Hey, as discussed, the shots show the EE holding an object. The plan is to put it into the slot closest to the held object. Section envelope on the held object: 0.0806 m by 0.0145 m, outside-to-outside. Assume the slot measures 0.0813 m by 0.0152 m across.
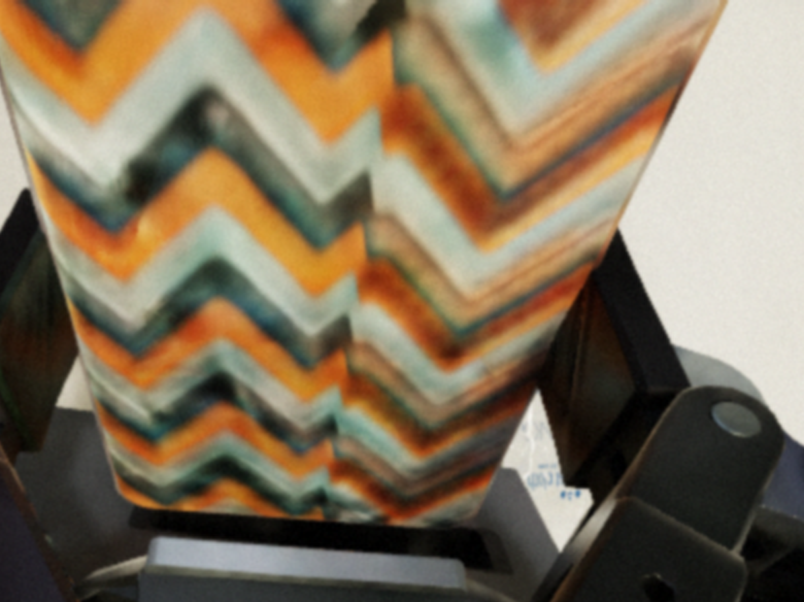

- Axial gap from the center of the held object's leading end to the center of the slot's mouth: 0.007 m
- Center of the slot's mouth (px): (323, 529)
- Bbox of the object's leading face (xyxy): [131, 462, 457, 533]
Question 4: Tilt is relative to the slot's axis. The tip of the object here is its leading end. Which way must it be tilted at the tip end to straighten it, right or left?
left
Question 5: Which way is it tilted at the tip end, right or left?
right
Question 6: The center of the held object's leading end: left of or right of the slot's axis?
Left
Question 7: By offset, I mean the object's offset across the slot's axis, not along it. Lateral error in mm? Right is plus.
-8 mm
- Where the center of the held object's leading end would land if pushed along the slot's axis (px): (291, 519)
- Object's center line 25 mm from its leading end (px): (302, 422)
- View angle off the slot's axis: 52 degrees
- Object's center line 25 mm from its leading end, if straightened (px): (313, 403)
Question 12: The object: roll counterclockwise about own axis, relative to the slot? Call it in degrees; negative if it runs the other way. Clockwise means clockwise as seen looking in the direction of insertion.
0
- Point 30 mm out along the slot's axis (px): (349, 420)
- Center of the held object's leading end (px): (295, 497)
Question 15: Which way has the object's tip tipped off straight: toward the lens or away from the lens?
Away from the lens, by 17°.
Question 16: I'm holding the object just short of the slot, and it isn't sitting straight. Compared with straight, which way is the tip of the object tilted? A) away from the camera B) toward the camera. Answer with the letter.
A
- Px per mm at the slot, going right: 4.2
